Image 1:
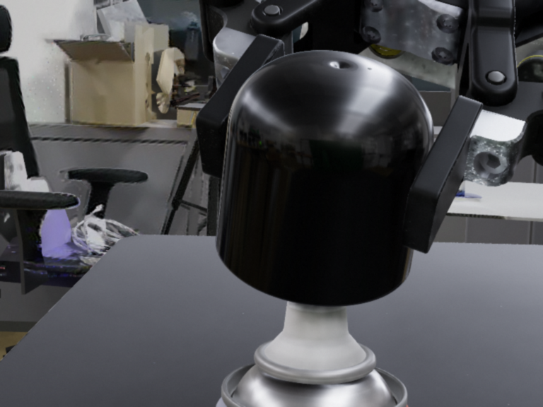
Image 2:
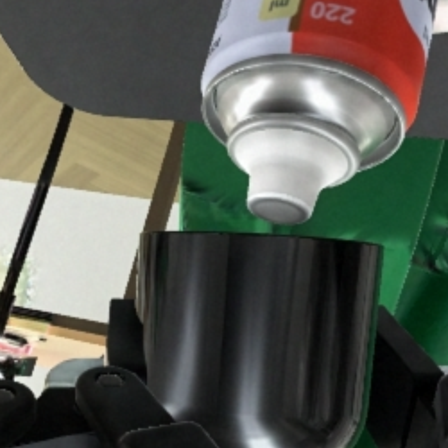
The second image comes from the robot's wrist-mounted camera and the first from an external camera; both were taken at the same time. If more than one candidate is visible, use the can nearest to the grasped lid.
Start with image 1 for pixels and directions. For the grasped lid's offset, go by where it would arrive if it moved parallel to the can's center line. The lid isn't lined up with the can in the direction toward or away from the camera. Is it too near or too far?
Too far
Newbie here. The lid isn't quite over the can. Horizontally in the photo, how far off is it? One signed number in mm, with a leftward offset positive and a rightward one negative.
+1 mm
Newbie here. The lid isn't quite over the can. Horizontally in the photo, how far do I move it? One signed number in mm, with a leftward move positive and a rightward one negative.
-1 mm
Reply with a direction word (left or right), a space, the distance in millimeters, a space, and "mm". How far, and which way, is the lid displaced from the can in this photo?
left 1 mm
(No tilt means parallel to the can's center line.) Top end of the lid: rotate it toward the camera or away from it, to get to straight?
Away
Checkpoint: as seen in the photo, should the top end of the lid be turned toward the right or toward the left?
left
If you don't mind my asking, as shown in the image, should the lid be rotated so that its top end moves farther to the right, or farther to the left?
Its top end should move 6° farther to the left.
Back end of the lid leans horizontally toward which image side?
Right
